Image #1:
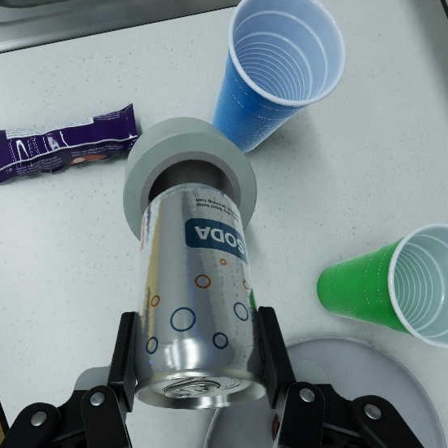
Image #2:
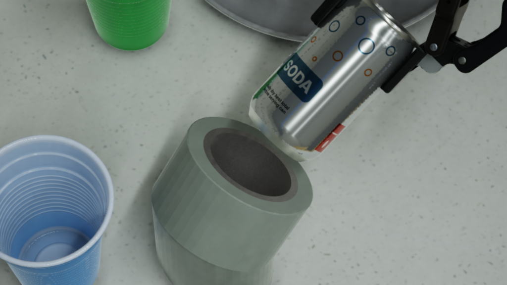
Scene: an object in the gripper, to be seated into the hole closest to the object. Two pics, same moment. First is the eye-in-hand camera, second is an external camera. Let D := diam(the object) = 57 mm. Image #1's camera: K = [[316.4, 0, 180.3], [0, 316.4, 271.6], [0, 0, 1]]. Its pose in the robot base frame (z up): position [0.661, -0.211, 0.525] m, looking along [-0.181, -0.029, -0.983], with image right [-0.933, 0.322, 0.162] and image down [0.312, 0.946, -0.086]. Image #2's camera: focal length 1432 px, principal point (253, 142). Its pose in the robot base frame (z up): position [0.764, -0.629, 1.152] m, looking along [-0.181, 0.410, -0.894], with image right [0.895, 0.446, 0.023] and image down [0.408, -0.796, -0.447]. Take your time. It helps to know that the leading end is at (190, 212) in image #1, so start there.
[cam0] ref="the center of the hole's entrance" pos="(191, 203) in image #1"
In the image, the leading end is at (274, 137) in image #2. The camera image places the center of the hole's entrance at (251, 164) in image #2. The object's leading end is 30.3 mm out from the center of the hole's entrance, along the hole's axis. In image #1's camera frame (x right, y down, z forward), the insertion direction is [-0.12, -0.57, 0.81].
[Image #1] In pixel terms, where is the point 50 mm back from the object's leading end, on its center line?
(194, 283)
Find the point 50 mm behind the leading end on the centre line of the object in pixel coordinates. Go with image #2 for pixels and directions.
(328, 80)
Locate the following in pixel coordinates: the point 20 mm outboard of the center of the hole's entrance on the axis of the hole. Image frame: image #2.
(266, 141)
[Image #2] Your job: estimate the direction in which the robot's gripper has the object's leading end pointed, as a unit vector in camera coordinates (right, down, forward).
[-0.67, 0.72, 0.17]
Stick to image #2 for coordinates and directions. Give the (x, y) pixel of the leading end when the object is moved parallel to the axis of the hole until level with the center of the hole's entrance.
(251, 172)
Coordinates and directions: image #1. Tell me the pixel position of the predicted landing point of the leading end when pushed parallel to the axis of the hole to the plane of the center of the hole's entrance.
(184, 194)
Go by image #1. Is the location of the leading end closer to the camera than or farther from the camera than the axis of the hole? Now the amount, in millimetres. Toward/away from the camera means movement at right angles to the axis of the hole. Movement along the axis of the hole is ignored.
closer, 8.3 mm
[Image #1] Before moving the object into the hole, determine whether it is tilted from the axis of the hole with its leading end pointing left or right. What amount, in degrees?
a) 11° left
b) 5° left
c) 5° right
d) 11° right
d
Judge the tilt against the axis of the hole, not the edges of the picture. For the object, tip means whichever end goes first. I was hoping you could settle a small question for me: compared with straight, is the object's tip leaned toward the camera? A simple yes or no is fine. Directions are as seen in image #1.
Yes
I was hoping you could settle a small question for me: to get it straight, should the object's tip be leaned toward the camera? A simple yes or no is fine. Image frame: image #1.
No
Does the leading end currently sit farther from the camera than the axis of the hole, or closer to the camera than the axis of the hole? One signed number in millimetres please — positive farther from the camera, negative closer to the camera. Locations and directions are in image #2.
-8.1
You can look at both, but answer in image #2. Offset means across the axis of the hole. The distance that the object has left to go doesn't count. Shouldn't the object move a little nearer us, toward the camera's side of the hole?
No
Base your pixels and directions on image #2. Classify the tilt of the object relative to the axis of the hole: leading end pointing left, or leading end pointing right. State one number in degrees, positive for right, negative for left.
-9
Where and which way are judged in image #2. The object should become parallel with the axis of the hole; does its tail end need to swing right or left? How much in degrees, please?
left, 9°
